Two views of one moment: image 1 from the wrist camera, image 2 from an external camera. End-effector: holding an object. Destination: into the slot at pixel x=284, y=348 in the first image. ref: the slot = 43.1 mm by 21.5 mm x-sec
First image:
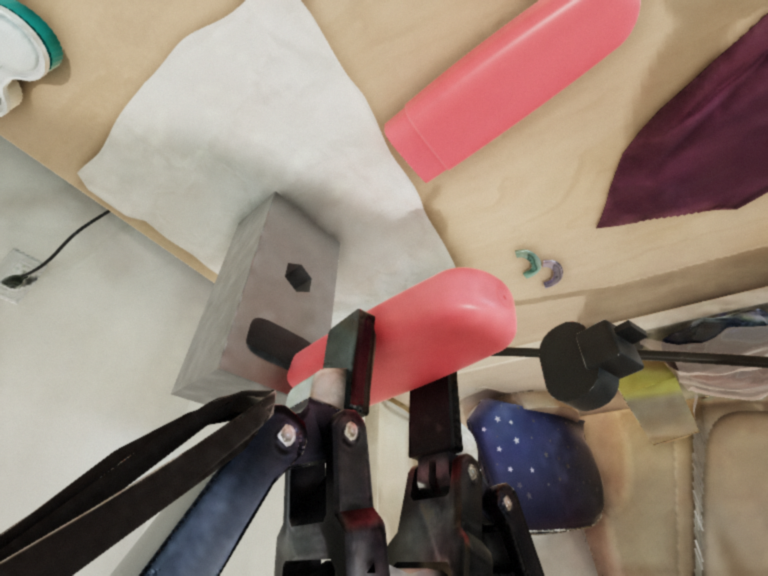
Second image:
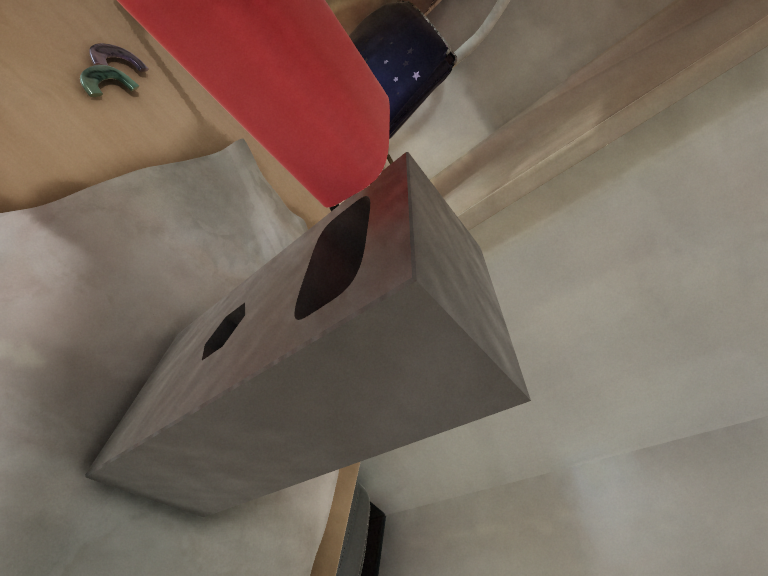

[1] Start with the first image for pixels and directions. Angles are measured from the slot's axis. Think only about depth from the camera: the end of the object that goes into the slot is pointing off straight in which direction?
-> Away from the camera

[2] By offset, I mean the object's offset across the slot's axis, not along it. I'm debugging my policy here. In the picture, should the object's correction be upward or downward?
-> Upward

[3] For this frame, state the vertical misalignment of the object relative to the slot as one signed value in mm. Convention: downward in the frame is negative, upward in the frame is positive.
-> -25 mm

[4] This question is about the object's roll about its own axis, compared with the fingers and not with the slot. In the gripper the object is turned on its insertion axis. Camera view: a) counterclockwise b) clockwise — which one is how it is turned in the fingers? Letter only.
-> b

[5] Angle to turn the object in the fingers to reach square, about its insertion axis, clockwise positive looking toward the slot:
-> -4°

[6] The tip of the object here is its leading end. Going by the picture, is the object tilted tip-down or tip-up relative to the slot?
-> tip-down

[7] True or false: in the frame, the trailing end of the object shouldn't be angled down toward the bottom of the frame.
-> False

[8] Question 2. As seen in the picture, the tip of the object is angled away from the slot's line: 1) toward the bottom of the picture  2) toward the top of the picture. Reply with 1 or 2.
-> 1

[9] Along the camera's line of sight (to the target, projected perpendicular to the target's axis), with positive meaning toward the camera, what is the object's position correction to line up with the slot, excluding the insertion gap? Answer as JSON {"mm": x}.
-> {"mm": 6}

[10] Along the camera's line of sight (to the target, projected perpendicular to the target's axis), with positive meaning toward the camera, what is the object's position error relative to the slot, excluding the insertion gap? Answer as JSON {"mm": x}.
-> {"mm": -6}

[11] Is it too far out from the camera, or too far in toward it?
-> Too far out from the camera, 6 mm.

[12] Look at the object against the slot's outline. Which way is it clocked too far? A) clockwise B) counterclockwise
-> A

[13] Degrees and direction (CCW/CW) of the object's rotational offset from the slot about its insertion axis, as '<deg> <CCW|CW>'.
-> 7 CW
